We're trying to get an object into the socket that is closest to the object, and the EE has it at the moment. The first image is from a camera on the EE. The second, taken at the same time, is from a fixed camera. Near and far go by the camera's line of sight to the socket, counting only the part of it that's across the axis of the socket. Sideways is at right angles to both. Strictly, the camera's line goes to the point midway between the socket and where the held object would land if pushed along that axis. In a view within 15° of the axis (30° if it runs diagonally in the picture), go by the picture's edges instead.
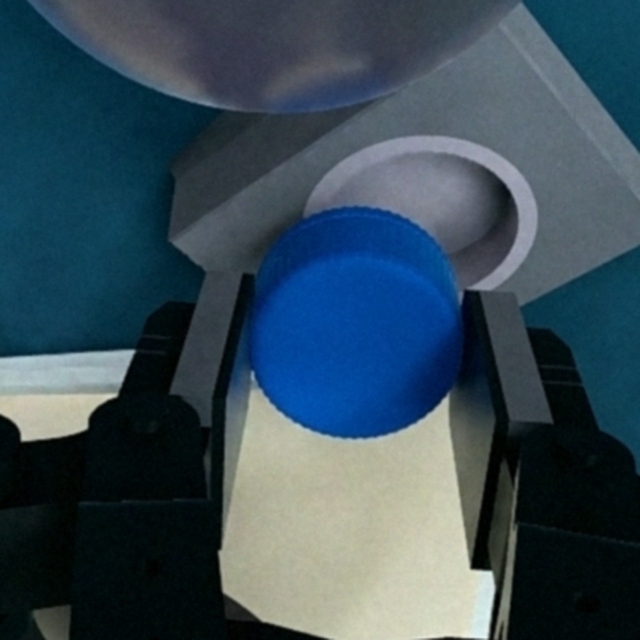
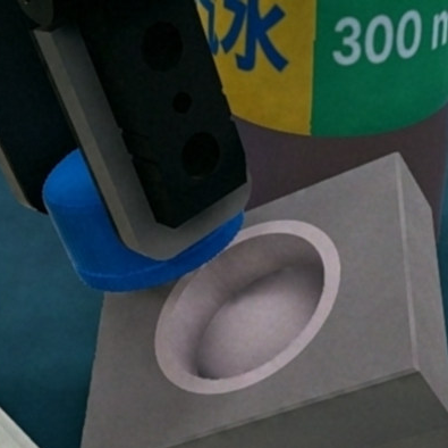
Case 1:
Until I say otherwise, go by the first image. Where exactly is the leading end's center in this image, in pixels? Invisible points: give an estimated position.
(355, 299)
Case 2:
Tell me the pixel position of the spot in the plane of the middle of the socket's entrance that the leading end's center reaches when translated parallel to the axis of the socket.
(353, 232)
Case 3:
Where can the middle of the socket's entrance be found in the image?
(418, 230)
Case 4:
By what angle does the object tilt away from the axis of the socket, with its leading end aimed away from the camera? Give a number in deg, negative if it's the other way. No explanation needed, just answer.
17.9
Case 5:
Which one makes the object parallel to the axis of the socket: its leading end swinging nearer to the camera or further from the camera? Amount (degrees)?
17.9 degrees nearer
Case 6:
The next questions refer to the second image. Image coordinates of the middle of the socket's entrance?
(243, 303)
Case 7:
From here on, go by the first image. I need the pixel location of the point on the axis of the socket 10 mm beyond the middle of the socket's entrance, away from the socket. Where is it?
(422, 273)
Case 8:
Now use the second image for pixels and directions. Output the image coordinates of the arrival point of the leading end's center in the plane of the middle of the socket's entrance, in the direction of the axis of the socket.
(205, 291)
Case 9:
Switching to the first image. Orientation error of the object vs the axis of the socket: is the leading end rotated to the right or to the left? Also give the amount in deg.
0.4 degrees left
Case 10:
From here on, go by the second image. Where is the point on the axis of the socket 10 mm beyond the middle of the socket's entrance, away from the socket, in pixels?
(214, 268)
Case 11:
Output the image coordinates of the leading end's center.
(160, 240)
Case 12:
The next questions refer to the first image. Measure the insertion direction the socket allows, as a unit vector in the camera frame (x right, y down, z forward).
[0.02, -0.74, 0.67]
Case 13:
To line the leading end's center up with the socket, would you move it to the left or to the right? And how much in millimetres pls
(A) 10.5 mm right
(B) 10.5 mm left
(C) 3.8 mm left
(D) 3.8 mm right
A
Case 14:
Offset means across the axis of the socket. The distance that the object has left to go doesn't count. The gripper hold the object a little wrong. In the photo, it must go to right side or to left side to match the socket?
Right side
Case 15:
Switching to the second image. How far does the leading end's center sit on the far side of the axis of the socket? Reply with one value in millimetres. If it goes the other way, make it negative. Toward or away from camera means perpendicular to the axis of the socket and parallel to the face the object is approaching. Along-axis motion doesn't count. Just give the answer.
9.7
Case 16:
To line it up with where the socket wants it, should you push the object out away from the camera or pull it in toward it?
Pull in
